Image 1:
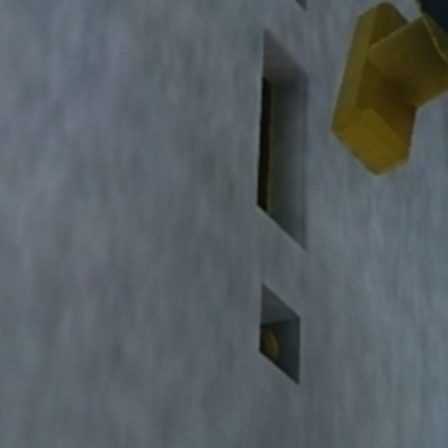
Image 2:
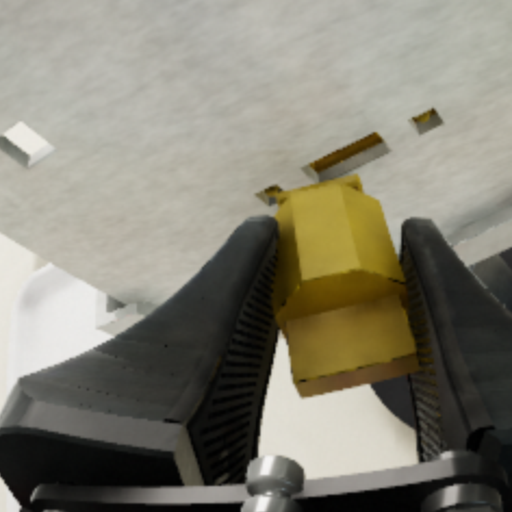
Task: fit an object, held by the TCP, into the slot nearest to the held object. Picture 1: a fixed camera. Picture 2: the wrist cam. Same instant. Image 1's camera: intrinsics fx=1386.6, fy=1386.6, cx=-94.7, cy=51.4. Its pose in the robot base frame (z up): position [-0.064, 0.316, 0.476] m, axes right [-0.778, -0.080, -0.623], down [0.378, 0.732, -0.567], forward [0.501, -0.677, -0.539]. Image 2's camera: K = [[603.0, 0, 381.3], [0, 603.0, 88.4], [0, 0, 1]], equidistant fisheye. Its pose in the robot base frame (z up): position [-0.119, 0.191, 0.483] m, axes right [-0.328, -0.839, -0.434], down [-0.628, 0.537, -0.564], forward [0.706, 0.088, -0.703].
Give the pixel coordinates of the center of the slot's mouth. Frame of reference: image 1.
x=286, y=135

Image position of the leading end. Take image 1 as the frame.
x=362, y=96

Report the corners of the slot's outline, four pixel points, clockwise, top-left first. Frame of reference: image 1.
x=267, y=31, x=308, y=76, x=305, y=245, x=260, y=201

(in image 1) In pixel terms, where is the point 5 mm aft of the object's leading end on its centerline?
x=406, y=70

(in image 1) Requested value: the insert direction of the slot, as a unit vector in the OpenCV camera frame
[-0.73, 0.29, 0.61]

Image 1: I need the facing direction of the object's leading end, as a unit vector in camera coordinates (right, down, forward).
[-0.60, 0.49, 0.63]

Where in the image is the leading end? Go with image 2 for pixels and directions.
x=319, y=192

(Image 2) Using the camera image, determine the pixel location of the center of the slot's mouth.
x=346, y=160

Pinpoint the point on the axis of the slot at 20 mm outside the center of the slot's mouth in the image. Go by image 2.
x=359, y=224

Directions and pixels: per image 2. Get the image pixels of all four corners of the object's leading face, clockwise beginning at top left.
x=274, y=190, x=358, y=170, x=363, y=192, x=282, y=212

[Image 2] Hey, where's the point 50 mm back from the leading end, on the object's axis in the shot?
x=355, y=366

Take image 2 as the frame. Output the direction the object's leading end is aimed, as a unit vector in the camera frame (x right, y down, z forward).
[-0.20, -0.48, 0.85]

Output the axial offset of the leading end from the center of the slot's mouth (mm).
12.7 mm

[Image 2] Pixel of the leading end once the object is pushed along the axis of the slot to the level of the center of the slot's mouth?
x=313, y=151

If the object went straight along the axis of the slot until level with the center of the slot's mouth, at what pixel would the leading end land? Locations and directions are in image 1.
x=242, y=131

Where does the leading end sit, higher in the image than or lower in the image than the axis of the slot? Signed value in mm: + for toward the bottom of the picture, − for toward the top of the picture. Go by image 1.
-1.6

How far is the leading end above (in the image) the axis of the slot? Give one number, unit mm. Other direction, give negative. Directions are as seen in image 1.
1.6

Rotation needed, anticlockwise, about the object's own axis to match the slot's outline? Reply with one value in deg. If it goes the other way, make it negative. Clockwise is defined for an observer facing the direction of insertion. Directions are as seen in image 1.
21

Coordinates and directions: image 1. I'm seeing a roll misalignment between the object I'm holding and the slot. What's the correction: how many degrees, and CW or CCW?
21° CCW

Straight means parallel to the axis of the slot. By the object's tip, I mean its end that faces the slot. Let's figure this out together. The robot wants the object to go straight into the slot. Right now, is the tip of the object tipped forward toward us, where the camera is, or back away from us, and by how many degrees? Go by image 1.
Back away from us, 5 degrees.

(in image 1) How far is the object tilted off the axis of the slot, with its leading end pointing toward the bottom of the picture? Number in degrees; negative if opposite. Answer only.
13

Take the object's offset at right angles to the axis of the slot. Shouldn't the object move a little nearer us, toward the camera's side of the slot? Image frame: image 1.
No

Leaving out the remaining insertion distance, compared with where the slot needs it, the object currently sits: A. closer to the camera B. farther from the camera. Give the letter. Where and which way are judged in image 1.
A

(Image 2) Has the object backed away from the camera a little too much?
No
